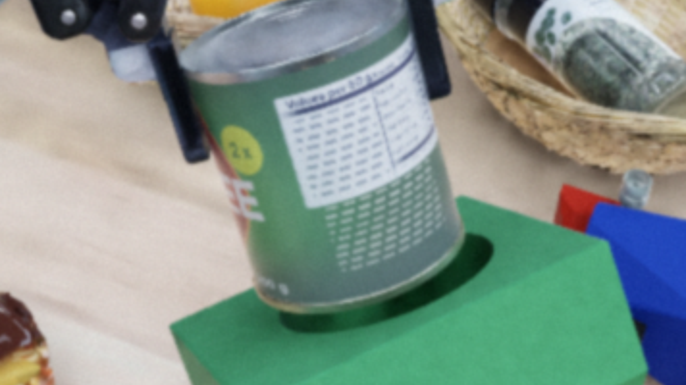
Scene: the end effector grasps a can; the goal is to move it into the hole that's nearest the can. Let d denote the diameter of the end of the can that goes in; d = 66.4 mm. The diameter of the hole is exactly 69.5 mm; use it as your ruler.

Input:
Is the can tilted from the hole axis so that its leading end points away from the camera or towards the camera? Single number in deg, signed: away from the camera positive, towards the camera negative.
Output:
9
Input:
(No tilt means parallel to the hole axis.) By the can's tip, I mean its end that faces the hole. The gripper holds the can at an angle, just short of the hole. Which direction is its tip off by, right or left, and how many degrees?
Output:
Left, 3 degrees
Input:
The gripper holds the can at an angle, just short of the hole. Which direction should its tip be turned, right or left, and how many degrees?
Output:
Right, 3 degrees
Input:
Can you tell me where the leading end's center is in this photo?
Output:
(359, 255)
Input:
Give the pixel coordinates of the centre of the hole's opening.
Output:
(385, 280)
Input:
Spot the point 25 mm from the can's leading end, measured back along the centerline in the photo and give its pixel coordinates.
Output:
(337, 183)
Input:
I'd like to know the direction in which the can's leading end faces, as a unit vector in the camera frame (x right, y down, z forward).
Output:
[0.26, 0.91, 0.33]
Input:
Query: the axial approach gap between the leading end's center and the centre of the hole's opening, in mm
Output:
10.6
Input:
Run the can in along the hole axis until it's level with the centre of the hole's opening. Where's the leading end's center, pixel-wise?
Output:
(370, 287)
